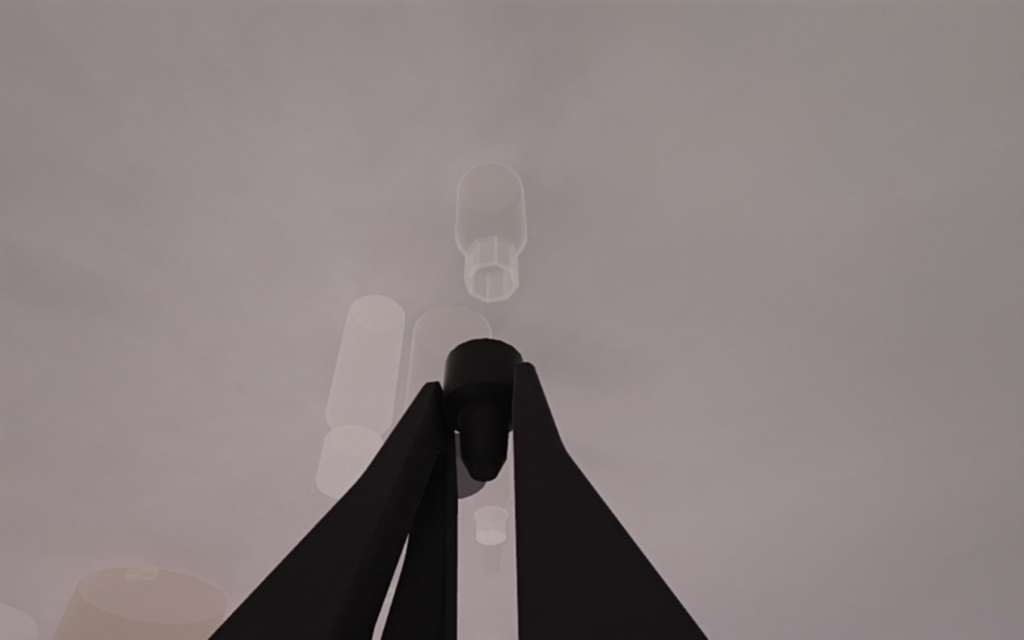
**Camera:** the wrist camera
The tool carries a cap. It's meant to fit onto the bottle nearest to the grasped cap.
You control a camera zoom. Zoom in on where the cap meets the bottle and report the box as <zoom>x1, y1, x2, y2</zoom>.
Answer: <zoom>310, 200, 670, 560</zoom>
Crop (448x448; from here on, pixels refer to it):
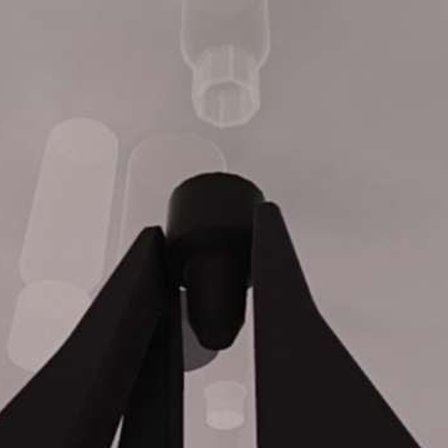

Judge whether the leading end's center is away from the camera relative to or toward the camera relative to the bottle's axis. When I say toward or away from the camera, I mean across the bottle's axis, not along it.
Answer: Away

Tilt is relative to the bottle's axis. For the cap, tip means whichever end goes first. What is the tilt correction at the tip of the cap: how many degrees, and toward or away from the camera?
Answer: 3° toward the camera

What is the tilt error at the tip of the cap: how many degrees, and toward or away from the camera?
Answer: 3° away from the camera

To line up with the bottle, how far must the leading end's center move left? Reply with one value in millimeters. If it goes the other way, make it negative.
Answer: -2

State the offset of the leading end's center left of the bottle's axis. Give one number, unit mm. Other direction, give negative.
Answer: 2

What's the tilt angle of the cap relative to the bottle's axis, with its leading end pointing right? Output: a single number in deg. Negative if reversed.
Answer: 1
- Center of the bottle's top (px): x=225, y=102
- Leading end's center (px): x=217, y=208
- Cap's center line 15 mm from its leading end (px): x=215, y=270
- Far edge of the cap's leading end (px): x=218, y=241
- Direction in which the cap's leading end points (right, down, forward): [-0.01, -0.66, 0.76]
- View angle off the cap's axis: 45°
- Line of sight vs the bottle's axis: 40°
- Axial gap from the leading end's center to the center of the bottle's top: 24 mm
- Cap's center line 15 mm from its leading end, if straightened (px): x=217, y=273
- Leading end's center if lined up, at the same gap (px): x=227, y=190
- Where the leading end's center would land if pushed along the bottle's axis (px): x=217, y=120
